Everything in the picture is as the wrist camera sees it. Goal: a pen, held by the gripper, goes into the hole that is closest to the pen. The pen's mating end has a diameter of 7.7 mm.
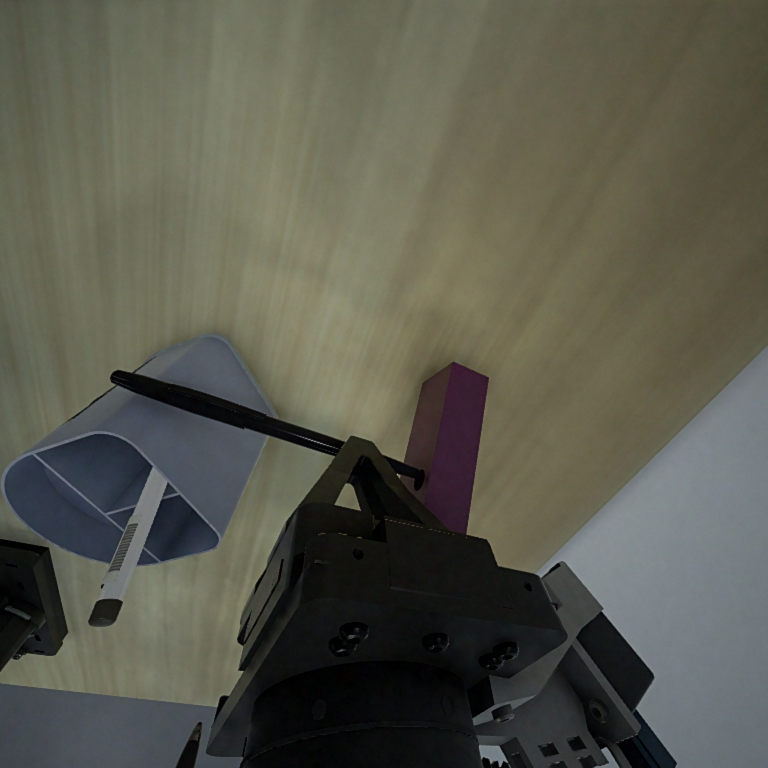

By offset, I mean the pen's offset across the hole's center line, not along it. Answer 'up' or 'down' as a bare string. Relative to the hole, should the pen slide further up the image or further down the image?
down
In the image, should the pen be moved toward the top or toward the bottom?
Bottom
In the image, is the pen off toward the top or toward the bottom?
Top
